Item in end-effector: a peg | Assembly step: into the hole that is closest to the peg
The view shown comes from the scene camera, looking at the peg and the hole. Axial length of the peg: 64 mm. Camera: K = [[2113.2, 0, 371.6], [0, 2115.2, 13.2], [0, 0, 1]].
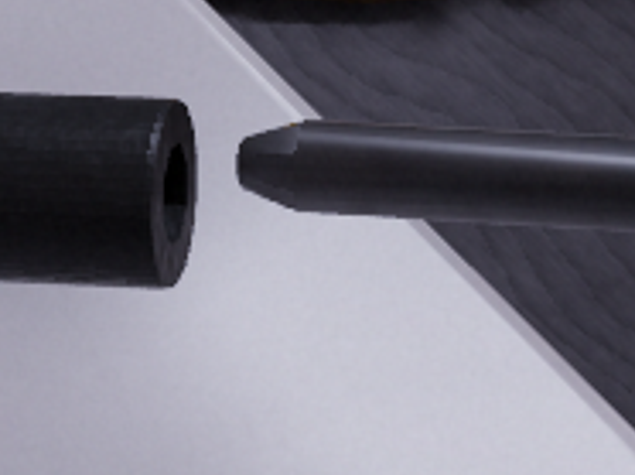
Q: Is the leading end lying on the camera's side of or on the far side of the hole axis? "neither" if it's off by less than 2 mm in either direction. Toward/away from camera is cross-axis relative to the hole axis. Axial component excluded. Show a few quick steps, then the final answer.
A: Leading end at x=240, y=162, hole at x=175, y=193
Gap along the axis ≈ 6.5 mm
Pushed straight in, it lands at x=161, y=159
Its miss has a component of 15.3 px towards the camera
Scale that way ≈ 3.01 px/mm
Offset = 15.3 / 3.01 = 5.1 mm
=> camera's side

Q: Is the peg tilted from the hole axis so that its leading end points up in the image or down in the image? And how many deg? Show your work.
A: Leading end at x=240, y=162
20 mm back along its center line: x=491, y=175
If it were straight, that would be at x=491, y=171
The difference has a component of 4.1 px down in the image
At about 12.86 px/mm, that's 4.1 / 12.86 = 0.3 mm
Its tail end leans asin(0.3 / 20) = 1° that way, so its leading end points up in the image
=> up, 1°
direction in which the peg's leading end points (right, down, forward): [-0.99, -0.04, 0.16]
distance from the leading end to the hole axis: 5.8 mm
